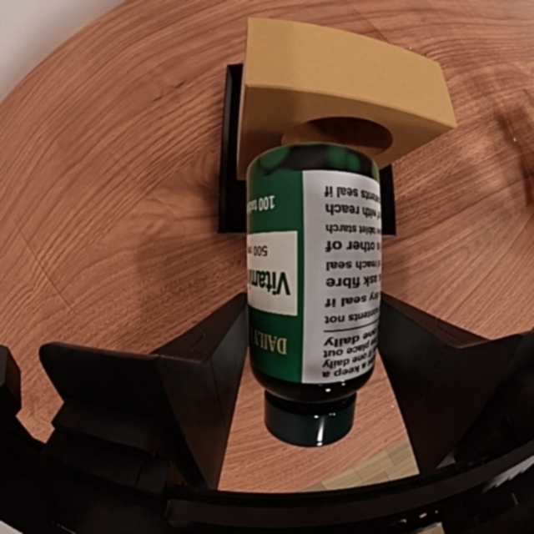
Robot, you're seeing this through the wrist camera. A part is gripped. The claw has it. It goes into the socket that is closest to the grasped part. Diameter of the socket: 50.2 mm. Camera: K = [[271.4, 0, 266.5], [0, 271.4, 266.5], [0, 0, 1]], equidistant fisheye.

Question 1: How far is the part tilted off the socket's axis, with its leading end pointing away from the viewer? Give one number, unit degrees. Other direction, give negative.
-2
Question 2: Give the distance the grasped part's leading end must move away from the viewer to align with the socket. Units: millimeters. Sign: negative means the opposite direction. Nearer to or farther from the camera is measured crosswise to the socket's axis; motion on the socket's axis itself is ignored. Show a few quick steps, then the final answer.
Leading end at (312, 161), socket at (337, 143)
Gap along the axis ≈ 14.7 mm
Pushed straight in, it lands at (310, 128)
Its miss has a component of 16.1 px toward the viewer
Scale that way ≈ 0.99 px/mm
Offset = 16.1 / 0.99 = 16.3 mm
=> 16.3
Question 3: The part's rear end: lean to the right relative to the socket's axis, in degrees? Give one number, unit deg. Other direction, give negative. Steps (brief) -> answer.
Leading end at (312, 161)
50 mm back along its center line: (314, 293)
If it were straight, that would be at (314, 294)
The difference has a component of 0.5 px to the left
At about 2.68 px/mm, that's 0.5 / 2.68 = 0.2 mm
Its rear end leans asin(0.2 / 50) = 0° that way
=> 0
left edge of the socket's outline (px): (282, 146)
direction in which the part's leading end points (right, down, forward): [-0.01, -1.00, -0.06]
